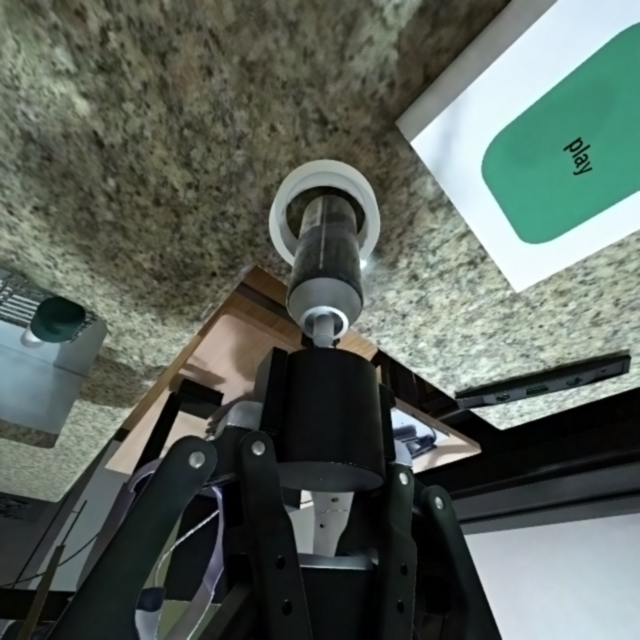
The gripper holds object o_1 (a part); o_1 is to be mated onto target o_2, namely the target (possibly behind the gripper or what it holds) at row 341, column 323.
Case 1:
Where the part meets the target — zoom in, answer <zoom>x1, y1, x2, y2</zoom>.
<zoom>230, 280, 420, 470</zoom>
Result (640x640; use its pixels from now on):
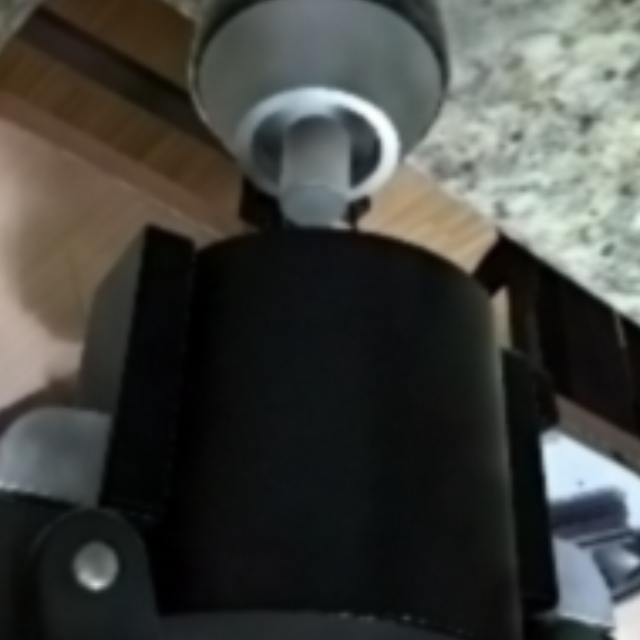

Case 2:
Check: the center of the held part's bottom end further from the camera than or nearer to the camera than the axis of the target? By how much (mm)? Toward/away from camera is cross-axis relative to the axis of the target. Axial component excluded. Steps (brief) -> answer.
Leading end at [323, 325], target at [313, 208]
Gap along the axis ≈ 25.9 mm
Pushed straight on, it lands at [327, 198]
Its miss has a component of 10.5 px nearer to the camera
Scale that way ≈ 3.95 px/mm
Offset = 10.5 / 3.95 = 2.7 mm
=> 2.7 mm nearer

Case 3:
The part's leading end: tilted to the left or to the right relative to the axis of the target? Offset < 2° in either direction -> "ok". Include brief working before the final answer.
Leading end at [323, 325]
30 mm back along its center line: [312, 529]
If it were straight, that would be at [315, 522]
The difference has a component of 2.9 px to the left
At about 7.79 px/mm, that's 2.9 / 7.79 = 0.4 mm
Its tail end leans asin(0.4 / 30) = 1° that way, so its leading end points to the right
=> ok
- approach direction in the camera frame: [0.05, -0.69, 0.72]
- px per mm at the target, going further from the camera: 3.9
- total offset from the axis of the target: 3.6 mm
